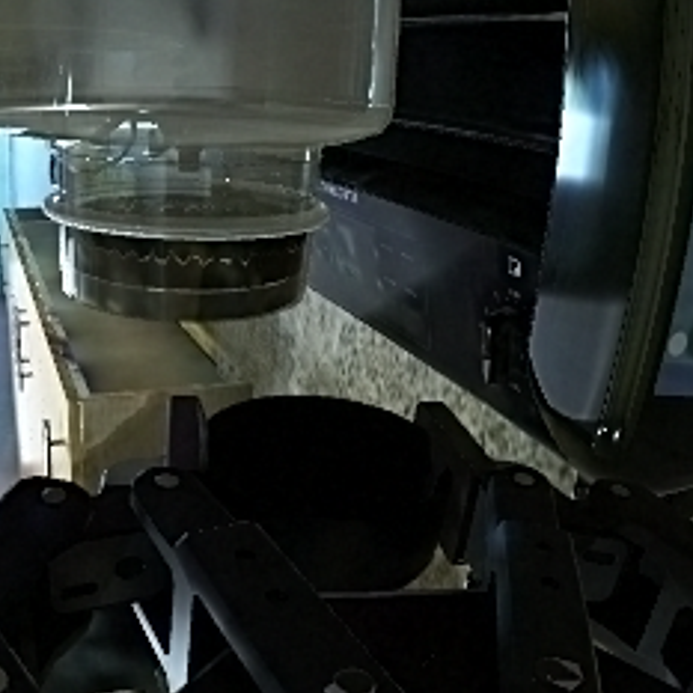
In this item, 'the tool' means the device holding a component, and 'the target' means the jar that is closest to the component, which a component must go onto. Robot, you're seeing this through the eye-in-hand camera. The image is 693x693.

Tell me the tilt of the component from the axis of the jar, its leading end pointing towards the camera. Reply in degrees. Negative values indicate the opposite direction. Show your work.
Leading end at (326,447)
10 mm back along its center line: (319,489)
If it were straight, that would be at (320,488)
The difference has a component of 0.4 px closer to the camera
At about 2.48 px/mm, that's 0.4 / 2.48 = 0.2 mm
Its rear end leans asin(0.2 / 10) = 1° that way, so its leading end points farther from the camera
Answer: -1
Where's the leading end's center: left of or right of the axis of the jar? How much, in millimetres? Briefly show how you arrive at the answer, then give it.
Leading end at (326,447), jar at (184,283)
Gap along the axis ≈ 30.8 mm
Pushed straight on, it lands at (343,305)
Its miss has a component of 160.8 px right
Scale that way ≈ 5.12 px/mm
Offset = 160.8 / 5.12 = 31.4 mm
Answer: right, 31.4 mm
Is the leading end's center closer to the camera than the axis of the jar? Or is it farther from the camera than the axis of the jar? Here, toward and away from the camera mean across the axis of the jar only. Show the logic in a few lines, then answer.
Leading end at (326,447), jar at (184,283)
Gap along the axis ≈ 30.8 mm
Pushed straight on, it lands at (343,305)
Its miss has a component of 10.4 px closer to the camera
Scale that way ≈ 1.47 px/mm
Offset = 10.4 / 1.47 = 7.1 mm
Answer: closer
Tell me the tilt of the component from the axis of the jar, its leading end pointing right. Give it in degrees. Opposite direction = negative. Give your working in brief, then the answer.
Leading end at (326,447)
10 mm back along its center line: (319,489)
If it were straight, that would be at (320,488)
The difference has a component of 0.4 px left
At about 4.64 px/mm, that's 0.4 / 4.64 = 0.1 mm
Its rear end leans asin(0.1 / 10) = 1° that way, so its leading end points right
Answer: +1
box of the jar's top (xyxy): [63, 254, 305, 323]
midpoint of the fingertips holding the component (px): (306,435)
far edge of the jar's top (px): (196,254)
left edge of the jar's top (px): (66,276)
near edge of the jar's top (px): (167,322)
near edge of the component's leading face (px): (333,521)
